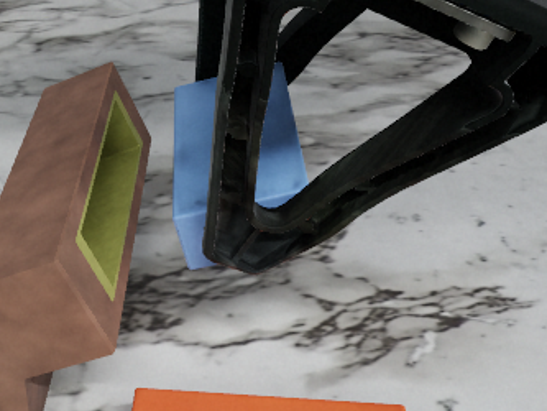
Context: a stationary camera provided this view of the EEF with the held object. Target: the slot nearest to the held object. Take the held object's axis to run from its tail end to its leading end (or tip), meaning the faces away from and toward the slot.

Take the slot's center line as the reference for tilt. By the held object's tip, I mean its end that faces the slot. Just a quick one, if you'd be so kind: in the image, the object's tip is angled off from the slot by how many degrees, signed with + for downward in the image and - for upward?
-6°
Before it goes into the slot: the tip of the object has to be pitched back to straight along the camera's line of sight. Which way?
Away from the lens
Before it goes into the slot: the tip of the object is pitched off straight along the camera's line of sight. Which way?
Toward the lens
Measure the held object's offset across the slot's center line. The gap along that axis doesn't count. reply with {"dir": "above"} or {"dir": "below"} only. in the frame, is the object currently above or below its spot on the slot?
{"dir": "below"}
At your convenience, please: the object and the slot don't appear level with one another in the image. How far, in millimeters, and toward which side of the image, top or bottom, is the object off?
Toward the bottom, 2.0 mm
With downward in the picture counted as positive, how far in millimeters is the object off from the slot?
+2.0 mm
